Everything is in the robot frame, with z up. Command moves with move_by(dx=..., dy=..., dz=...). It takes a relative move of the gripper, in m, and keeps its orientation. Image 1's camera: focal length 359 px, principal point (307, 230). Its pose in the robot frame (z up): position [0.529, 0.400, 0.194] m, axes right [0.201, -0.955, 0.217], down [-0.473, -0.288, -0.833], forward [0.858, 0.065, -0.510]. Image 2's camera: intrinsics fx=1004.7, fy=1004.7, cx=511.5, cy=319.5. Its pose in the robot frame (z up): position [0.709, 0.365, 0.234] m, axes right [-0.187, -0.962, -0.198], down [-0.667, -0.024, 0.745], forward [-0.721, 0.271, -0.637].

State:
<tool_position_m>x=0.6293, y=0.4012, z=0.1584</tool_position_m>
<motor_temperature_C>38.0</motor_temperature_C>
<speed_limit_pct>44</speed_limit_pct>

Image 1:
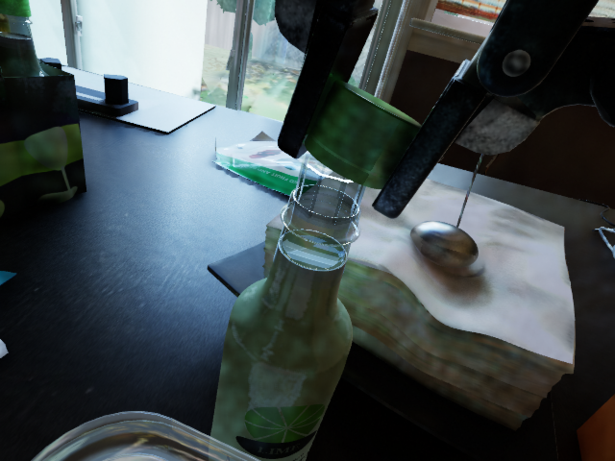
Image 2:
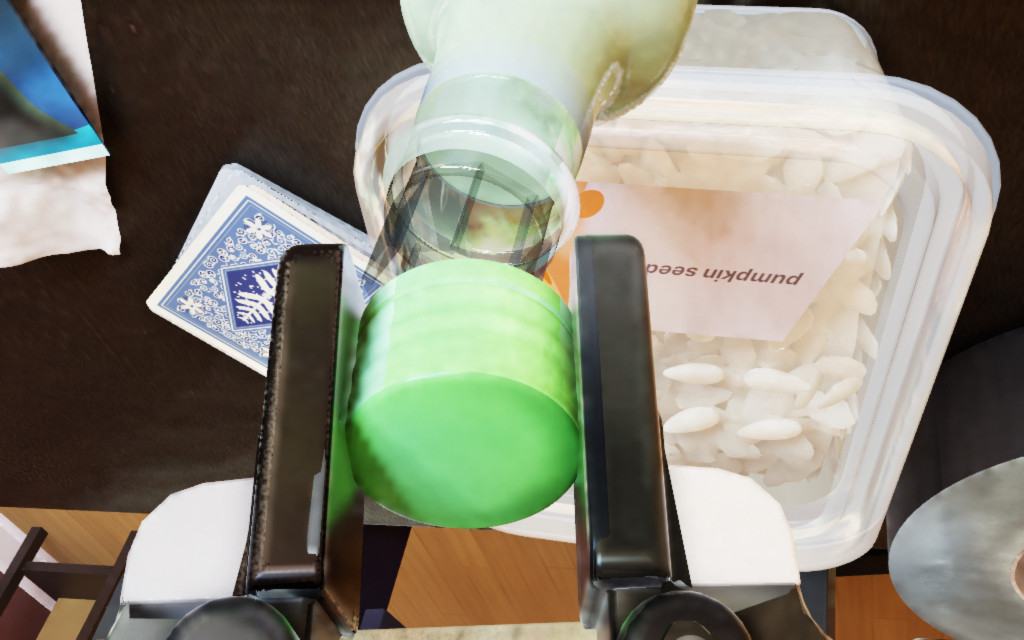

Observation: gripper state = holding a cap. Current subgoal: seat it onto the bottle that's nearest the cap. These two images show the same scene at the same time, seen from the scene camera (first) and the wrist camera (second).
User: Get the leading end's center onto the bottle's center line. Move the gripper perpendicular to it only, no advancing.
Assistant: move_by(dx=0.0038, dy=0.0025, dz=0.0000)

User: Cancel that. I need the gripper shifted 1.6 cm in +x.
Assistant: move_by(dx=0.0160, dy=0.0000, dz=0.0000)
